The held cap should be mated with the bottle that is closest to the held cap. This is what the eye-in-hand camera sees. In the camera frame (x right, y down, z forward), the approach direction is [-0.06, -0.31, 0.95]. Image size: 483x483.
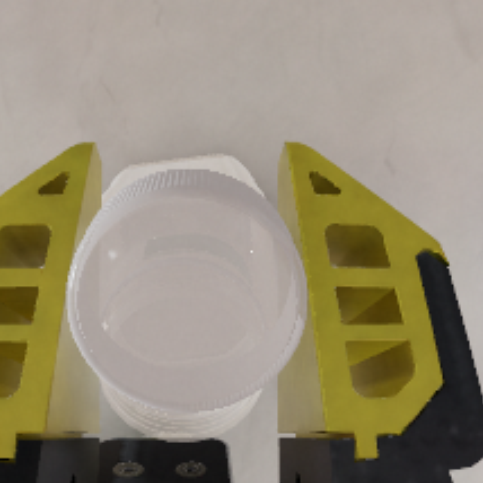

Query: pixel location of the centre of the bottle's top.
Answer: (182, 370)
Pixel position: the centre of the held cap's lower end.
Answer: (187, 277)
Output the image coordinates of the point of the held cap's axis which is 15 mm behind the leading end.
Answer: (186, 307)
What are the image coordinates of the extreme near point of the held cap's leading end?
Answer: (189, 168)
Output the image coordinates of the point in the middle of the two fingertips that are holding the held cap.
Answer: (189, 148)
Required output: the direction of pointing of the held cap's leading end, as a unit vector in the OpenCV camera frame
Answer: [-0.05, -0.35, 0.94]
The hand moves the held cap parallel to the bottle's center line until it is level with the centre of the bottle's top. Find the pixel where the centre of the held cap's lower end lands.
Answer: (187, 260)
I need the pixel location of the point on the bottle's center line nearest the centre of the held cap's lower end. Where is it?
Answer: (181, 395)
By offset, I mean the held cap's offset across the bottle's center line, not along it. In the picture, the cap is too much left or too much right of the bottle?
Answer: Too much right
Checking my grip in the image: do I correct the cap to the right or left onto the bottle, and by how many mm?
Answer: Left, 1.0 mm
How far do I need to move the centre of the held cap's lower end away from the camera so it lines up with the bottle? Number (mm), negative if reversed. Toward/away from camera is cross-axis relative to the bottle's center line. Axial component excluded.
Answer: 24.0
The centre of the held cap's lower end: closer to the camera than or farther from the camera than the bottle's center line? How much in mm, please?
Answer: Closer, 24.0 mm
